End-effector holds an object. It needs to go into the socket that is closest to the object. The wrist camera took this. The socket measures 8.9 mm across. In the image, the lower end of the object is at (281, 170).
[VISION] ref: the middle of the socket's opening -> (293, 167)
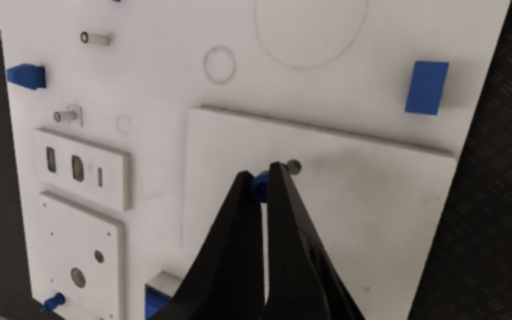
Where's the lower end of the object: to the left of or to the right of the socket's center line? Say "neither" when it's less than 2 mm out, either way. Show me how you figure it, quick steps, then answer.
Leading end at (281, 170), socket at (293, 167)
Gap along the axis ≈ 19.4 mm
Pushed straight in, it lands at (293, 162)
Its miss has a component of 0.2 px left
Scale that way ≈ 1.7 px/mm
Offset = 0.2 / 1.7 = 0.1 mm
Answer: neither
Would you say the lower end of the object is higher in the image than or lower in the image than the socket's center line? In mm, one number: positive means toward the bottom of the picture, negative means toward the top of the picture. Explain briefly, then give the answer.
Leading end at (281, 170), socket at (293, 167)
Gap along the axis ≈ 19.4 mm
Pushed straight in, it lands at (293, 162)
Its miss has a component of 5.3 px toward the top of the picture
Scale that way ≈ 1.72 px/mm
Offset = 5.3 / 1.72 = 3.1 mm
Answer: -3.1
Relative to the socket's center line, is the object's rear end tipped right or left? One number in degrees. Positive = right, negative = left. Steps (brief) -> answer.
Leading end at (281, 170)
20 mm back along its center line: (269, 183)
If it were straight, that would be at (265, 181)
The difference has a component of 4.0 px right
At about 2.07 px/mm, that's 4.0 / 2.07 = 1.9 mm
Its rear end leans asin(1.9 / 20) = 5° that way, so its leading end points left
Answer: 5
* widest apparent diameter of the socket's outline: 16 px
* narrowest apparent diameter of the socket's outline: 15 px
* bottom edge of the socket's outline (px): (293, 175)
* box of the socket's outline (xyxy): [286, 159, 301, 175]
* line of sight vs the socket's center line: 23°
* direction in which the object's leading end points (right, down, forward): [0.34, -0.27, 0.90]
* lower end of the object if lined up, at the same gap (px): (281, 176)
